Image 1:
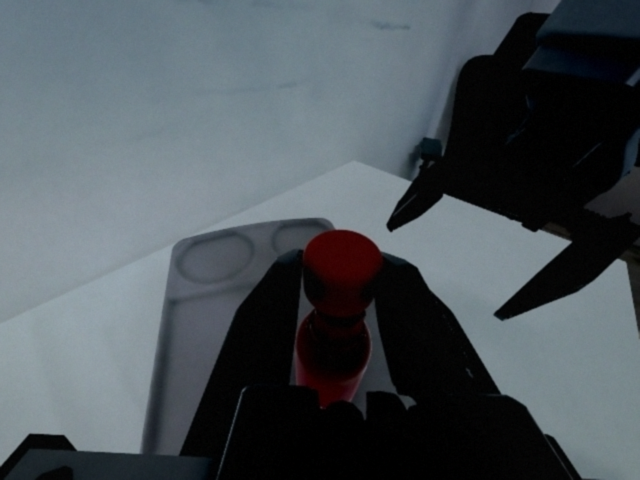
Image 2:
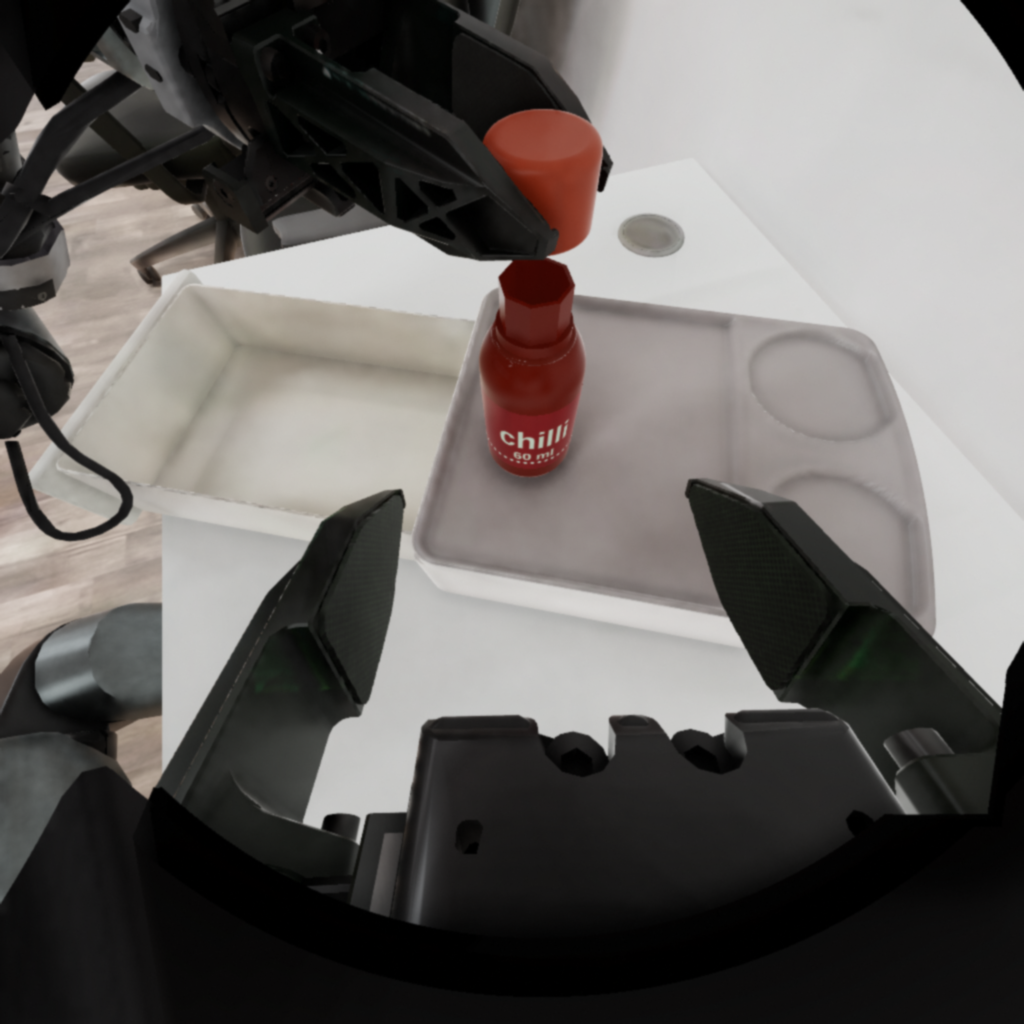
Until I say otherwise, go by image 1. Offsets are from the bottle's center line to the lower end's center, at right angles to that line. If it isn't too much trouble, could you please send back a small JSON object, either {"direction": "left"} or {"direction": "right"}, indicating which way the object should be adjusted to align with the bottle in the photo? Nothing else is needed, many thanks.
{"direction": "right"}
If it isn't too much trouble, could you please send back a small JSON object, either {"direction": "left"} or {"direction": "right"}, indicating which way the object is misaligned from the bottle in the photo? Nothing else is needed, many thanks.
{"direction": "left"}
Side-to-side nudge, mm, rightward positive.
2.3 mm
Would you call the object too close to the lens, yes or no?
Yes
